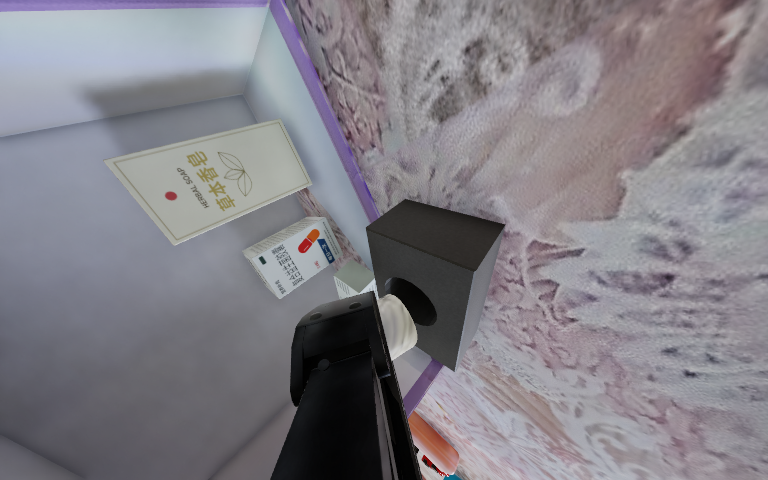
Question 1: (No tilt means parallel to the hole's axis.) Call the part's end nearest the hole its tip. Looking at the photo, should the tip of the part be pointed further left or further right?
It should be pointed further left.
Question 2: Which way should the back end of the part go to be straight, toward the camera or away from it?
Toward the camera, by 6°.
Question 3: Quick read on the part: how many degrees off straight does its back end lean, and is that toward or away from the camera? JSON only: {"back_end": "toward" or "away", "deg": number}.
{"back_end": "away", "deg": 6}
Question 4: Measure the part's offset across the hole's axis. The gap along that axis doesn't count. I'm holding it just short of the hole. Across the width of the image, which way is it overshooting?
To the right.
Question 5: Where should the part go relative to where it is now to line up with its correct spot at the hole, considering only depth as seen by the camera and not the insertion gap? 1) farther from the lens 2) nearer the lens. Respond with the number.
2
